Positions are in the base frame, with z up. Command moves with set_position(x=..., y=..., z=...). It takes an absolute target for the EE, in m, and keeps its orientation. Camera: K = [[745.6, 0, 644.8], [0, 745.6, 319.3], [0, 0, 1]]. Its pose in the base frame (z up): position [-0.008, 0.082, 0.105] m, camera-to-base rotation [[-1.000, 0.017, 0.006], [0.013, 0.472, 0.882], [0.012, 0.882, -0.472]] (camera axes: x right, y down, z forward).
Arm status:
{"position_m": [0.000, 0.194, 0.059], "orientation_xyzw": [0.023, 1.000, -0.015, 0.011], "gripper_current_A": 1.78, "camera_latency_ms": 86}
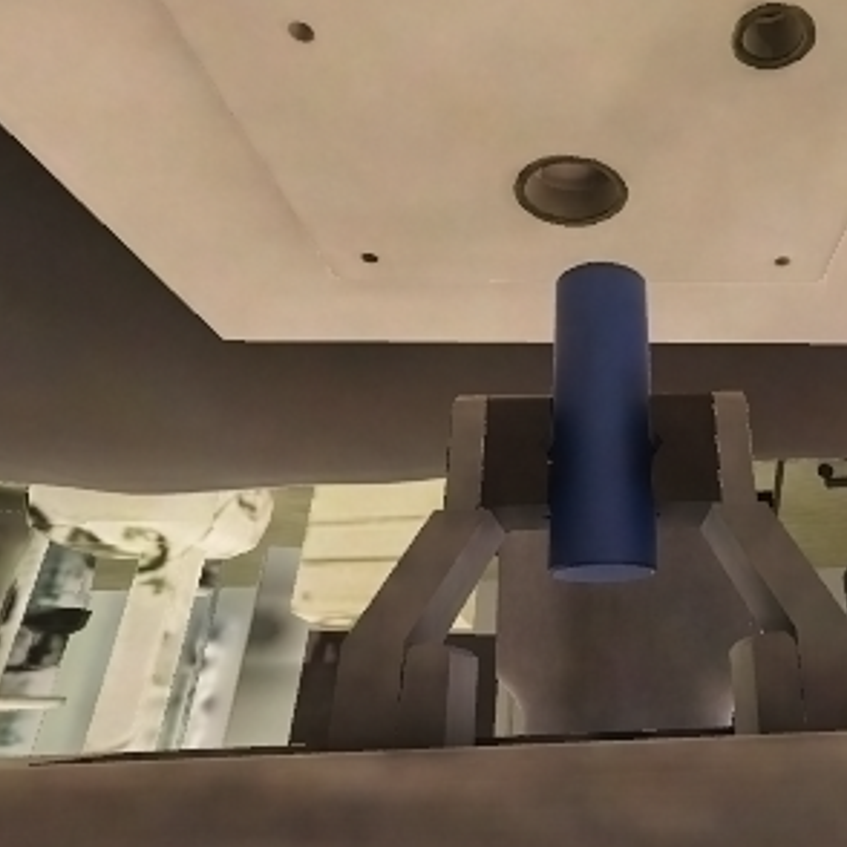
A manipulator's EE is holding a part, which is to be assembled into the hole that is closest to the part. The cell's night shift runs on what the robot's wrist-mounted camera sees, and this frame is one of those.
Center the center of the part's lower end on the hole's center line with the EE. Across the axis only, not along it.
set_position(x=0.006, y=0.195, z=0.059)
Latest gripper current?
1.78 A
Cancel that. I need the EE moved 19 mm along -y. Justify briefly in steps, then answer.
Now at [0.000, 0.194, 0.059]
Move by [0.000, -0.019, 0.000]
x: 0.000 + 0.000 = 0.000
y: 0.194 - 0.019 = 0.175
z: 0.059 + 0.000 = 0.059
Answer: set_position(x=0.000, y=0.175, z=0.059)
